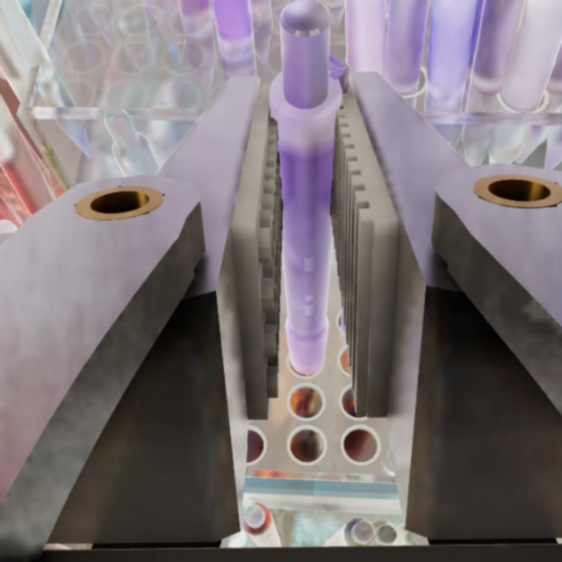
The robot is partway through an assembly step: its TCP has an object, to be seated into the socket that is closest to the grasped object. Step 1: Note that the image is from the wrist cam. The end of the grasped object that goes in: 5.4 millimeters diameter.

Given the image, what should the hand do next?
Move the object 4 mm down in the image. Then slide it straight in.
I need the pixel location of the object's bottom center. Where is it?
(307, 373)
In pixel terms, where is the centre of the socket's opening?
(306, 401)
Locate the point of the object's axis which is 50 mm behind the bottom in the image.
(306, 316)
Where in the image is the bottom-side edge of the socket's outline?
(306, 418)
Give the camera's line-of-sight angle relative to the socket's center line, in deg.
14°
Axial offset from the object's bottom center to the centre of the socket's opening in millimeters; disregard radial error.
Hard to tell when looking along the axis: about 17 to 41 mm. A look from the side would help.
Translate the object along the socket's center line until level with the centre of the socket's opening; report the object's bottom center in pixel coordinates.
(307, 390)
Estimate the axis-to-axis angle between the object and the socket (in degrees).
0°
